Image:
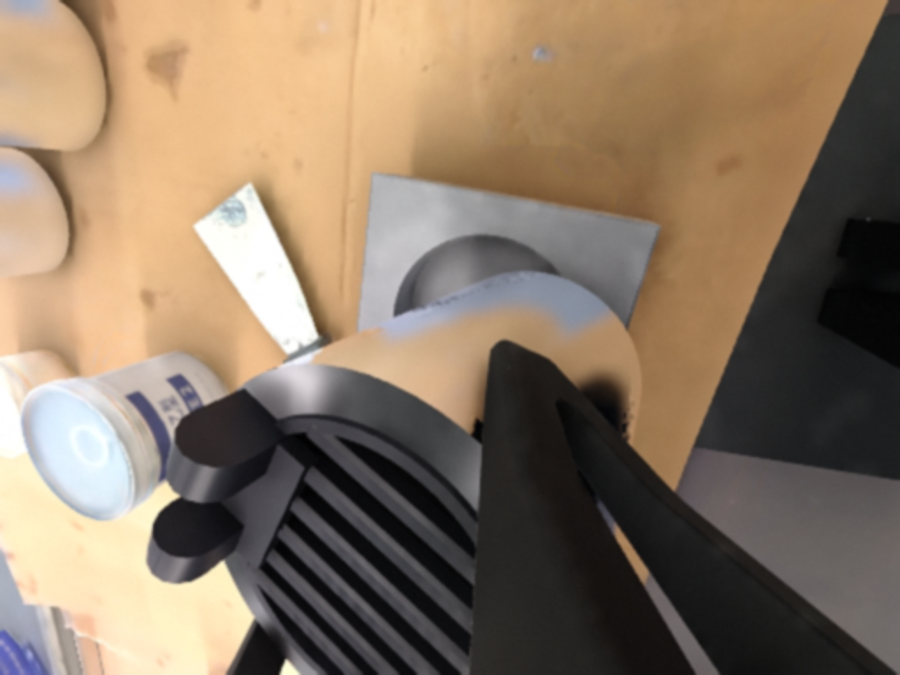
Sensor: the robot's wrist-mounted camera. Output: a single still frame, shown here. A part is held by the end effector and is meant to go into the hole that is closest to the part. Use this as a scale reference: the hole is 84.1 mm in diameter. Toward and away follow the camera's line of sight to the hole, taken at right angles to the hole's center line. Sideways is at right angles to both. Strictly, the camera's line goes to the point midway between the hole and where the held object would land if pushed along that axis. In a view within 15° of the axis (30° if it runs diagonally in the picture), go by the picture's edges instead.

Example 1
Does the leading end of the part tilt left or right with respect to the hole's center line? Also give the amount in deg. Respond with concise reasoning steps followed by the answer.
Leading end at (527, 376)
50 mm back along its center line: (478, 434)
If it were straight, that would be at (504, 440)
The difference has a component of 26.0 px left
At about 3.44 px/mm, that's 26.0 / 3.44 = 7.6 mm
Its tail end leans asin(7.6 / 50) = 9° that way, so its leading end points right
Final answer: 9° right
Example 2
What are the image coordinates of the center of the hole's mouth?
(481, 332)
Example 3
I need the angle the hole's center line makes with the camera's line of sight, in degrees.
21
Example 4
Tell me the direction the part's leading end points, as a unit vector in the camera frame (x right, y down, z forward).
[0.44, -0.27, 0.86]
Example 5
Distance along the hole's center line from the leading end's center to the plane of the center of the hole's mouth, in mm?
18.6 mm
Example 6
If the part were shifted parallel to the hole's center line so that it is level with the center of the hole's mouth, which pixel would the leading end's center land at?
(532, 360)
